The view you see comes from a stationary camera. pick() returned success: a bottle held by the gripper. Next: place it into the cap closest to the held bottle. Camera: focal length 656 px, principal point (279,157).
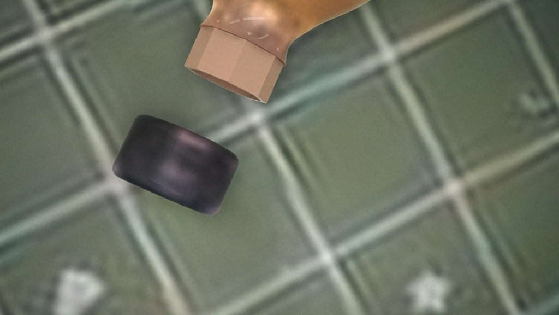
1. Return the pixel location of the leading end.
(225,85)
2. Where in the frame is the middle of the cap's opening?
(189,135)
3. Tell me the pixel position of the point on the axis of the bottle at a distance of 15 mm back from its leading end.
(247,35)
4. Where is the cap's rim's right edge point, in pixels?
(234,155)
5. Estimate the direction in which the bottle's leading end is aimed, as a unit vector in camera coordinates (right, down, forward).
[-0.41, 0.91, -0.02]
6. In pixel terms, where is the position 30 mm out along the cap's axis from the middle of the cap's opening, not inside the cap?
(234,34)
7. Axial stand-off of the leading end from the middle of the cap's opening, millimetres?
17.2 mm
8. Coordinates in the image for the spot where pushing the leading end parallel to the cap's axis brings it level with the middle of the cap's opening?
(200,142)
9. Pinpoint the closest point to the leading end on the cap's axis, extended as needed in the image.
(215,77)
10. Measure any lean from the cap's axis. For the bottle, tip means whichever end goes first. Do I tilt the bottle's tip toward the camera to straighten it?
Yes.
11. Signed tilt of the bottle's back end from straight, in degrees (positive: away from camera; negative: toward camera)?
-5°
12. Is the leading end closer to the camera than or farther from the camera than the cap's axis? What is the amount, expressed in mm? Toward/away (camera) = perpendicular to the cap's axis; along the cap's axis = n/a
Unclear from this view: probably between 3.0 mm closer and 10.0 mm farther. I'd look again from closer, or from another side.
